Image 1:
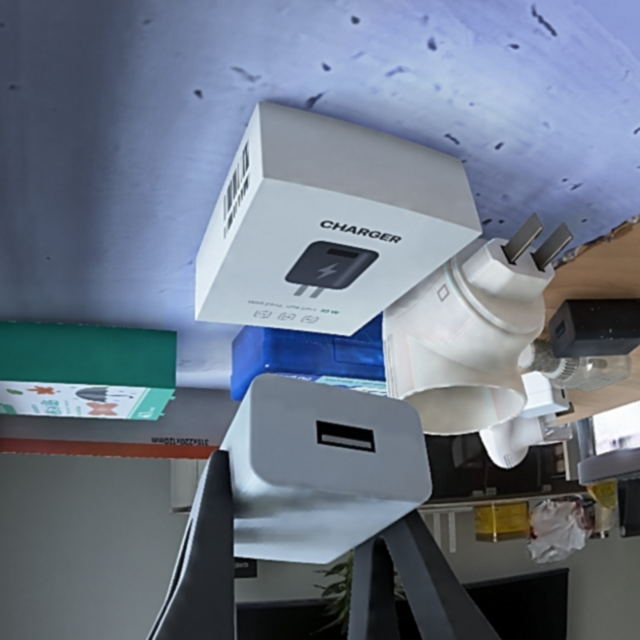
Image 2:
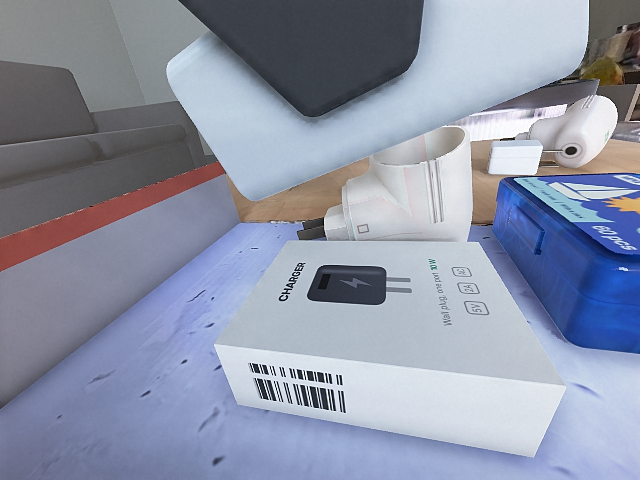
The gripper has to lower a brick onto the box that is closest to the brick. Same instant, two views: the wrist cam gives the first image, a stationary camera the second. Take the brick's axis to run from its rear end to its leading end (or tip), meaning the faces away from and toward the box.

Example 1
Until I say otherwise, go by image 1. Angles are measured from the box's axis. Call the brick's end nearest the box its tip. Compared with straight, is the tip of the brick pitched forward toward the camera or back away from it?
The tip is pitched back away from the camera.
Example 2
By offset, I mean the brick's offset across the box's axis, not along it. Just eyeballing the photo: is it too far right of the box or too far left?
It's too far left.
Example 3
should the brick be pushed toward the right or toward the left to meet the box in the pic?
toward the right
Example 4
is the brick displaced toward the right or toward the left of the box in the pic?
toward the left
